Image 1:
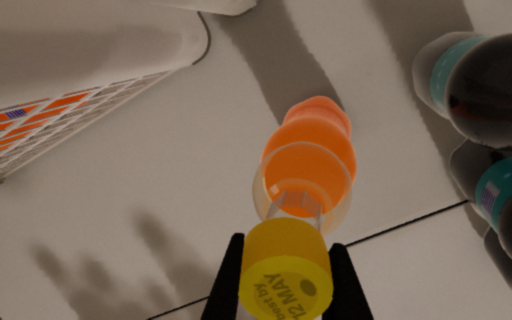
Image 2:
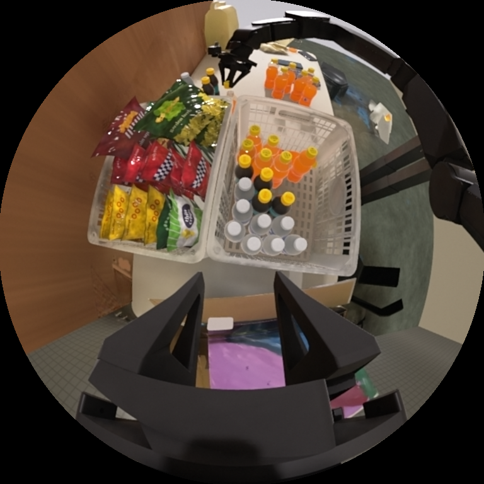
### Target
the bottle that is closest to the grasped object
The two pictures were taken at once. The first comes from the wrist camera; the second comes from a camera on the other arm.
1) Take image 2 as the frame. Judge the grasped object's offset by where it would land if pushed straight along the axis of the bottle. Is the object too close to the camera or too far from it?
Too close

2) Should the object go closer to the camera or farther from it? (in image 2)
Farther

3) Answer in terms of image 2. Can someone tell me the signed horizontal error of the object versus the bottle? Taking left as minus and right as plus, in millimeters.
-3.6 mm

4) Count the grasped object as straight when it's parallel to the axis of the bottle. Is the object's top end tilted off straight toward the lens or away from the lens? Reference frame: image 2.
Away from the lens, 12 degrees.

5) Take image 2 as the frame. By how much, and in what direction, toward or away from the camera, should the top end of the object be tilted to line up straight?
12° toward the camera

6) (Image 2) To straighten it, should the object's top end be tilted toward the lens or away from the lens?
Toward the lens, 12 degrees.
